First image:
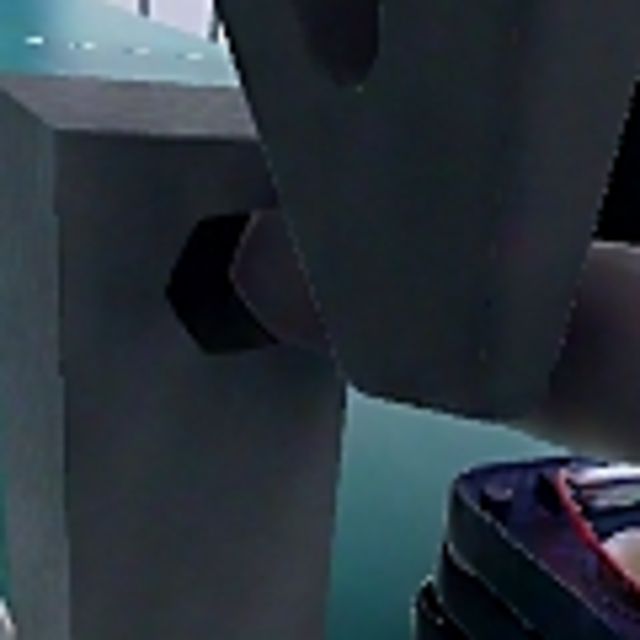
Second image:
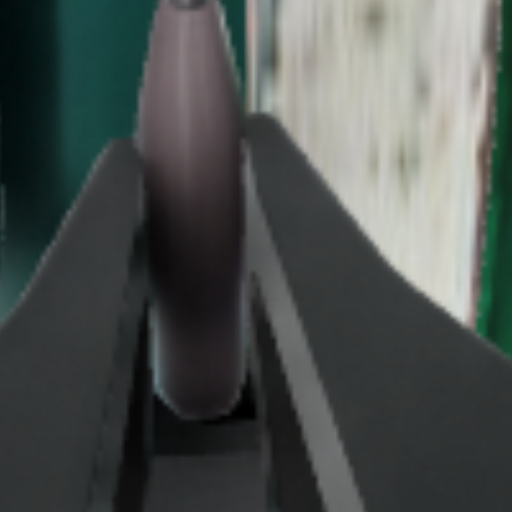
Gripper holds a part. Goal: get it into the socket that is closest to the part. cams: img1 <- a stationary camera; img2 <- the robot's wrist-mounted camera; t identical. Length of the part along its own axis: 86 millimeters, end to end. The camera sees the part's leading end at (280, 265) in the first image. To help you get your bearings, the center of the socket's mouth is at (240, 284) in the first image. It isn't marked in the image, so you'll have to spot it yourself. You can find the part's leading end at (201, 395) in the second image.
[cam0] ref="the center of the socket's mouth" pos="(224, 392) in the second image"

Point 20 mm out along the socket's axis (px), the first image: (359, 379)
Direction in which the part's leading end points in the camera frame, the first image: [-0.53, -0.29, 0.80]
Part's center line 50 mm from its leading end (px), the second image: (189, 29)
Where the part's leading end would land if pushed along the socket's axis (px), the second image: (201, 403)
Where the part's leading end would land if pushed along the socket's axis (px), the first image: (273, 261)
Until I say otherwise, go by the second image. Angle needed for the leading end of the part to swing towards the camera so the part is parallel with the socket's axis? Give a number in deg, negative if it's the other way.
10.0
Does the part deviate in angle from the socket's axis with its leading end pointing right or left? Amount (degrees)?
Right, 0.2°
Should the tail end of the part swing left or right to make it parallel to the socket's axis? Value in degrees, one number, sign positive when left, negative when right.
-0.2
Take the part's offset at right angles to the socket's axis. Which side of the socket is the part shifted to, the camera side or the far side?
The camera side, 1.9 mm.
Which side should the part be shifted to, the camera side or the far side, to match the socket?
The far side, 1.9 mm.
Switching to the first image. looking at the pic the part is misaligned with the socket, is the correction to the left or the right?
to the left
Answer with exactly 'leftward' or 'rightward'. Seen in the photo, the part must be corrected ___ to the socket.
leftward
